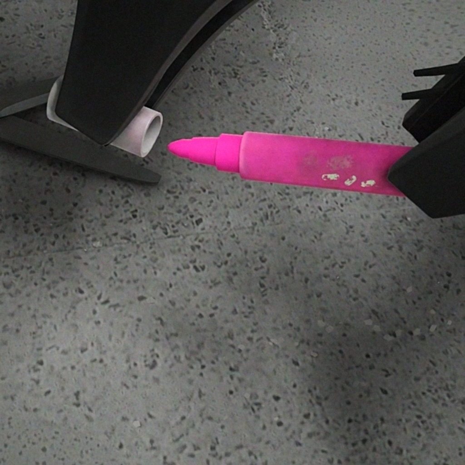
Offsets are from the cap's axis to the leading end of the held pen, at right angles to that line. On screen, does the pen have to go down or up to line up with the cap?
Up

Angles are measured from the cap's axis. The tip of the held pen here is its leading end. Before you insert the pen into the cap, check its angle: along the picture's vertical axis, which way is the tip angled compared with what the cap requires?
Down

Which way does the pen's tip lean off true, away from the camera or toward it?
Away

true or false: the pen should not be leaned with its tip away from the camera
true

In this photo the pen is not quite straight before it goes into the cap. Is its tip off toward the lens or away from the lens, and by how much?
Away from the lens, 2°
